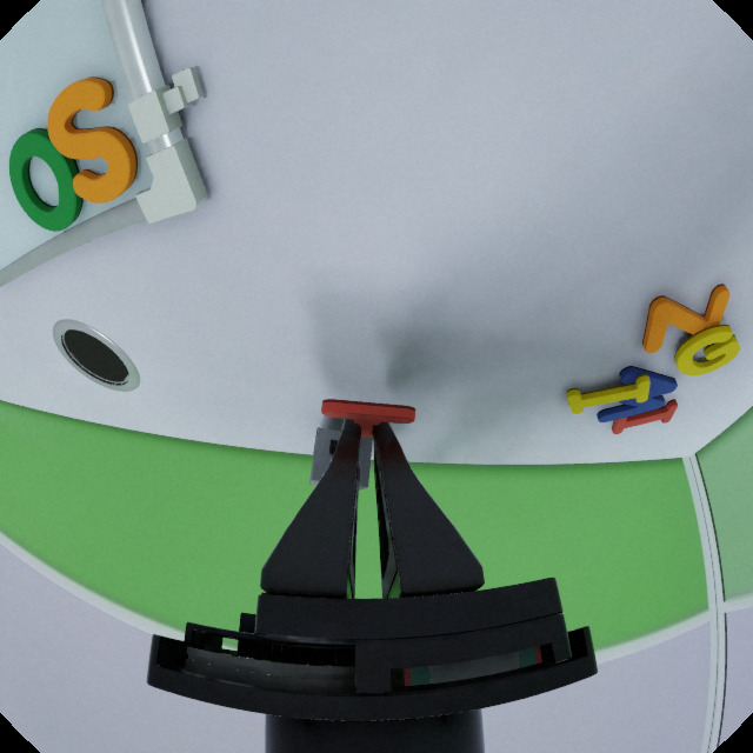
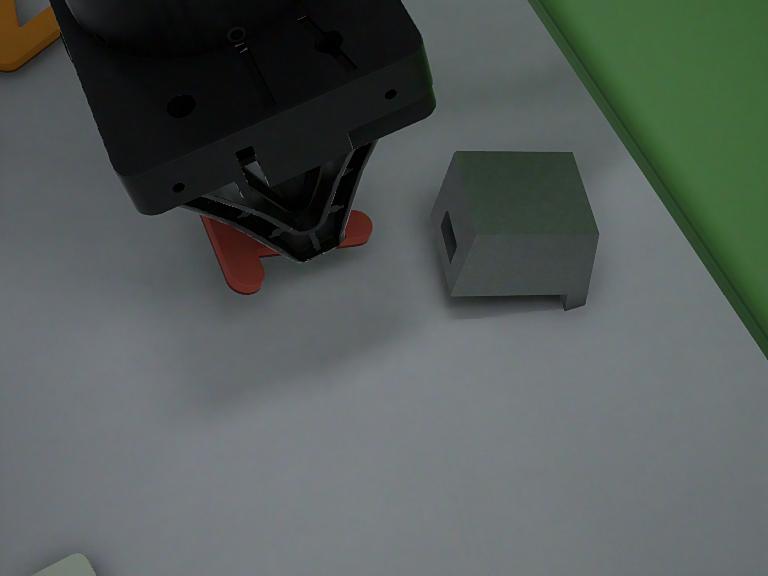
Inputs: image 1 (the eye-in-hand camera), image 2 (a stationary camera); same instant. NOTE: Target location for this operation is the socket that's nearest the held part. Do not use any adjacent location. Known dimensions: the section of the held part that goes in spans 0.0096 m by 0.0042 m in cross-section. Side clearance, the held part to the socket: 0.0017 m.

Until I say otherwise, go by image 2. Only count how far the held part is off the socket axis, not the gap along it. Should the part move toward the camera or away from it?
toward
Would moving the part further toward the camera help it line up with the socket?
Yes
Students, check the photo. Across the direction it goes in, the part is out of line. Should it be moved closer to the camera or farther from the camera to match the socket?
Closer
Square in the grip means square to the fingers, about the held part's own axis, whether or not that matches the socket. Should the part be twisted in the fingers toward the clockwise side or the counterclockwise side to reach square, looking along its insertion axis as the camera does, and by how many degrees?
the counterclockwise side, 5 degrees
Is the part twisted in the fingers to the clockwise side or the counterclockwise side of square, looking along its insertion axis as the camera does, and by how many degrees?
the clockwise side, 5 degrees
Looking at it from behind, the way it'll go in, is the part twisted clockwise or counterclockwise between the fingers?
clockwise
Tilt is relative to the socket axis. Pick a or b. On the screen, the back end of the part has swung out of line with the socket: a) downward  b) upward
a
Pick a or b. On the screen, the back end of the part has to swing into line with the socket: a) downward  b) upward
b
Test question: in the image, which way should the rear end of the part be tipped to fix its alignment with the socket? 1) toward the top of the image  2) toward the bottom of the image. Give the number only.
1
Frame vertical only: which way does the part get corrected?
Toward the bottom
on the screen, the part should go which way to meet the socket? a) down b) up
a
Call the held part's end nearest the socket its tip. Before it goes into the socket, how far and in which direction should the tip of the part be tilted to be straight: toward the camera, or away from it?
9° toward the camera
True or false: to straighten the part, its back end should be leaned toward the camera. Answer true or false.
false
